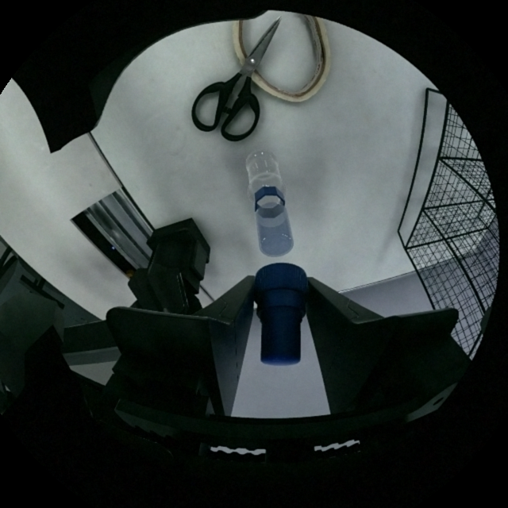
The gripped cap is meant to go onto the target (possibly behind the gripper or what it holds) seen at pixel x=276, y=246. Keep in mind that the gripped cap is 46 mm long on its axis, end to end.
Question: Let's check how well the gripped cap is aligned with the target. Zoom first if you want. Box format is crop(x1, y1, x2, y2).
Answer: crop(160, 160, 400, 400)
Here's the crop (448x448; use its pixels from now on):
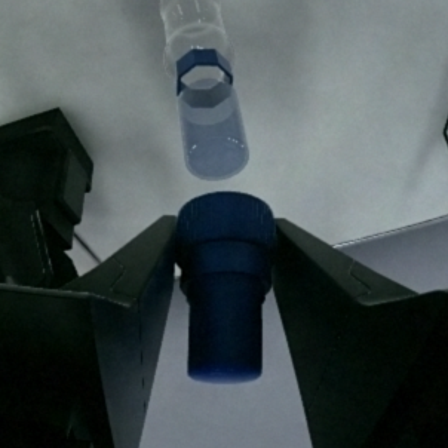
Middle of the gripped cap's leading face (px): (225, 220)
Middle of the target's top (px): (217, 160)
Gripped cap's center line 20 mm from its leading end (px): (225, 283)
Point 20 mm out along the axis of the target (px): (225, 213)
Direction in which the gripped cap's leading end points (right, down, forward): [0.07, -0.76, 0.65]
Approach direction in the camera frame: [-0.05, -0.75, 0.66]
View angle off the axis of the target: 48 degrees
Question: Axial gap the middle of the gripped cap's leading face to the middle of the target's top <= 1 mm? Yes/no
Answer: No
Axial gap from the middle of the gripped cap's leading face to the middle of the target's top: 19 mm
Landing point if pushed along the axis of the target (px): (217, 170)
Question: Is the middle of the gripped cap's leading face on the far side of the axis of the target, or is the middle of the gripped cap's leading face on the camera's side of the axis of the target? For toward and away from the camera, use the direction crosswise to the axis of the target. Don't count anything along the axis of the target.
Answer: Far side
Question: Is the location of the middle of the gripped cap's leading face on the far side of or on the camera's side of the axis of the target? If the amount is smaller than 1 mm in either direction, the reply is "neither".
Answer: Far side
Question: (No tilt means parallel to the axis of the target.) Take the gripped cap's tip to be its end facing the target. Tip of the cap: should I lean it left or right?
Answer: Left.
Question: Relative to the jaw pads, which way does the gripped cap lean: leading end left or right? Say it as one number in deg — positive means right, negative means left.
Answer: +1
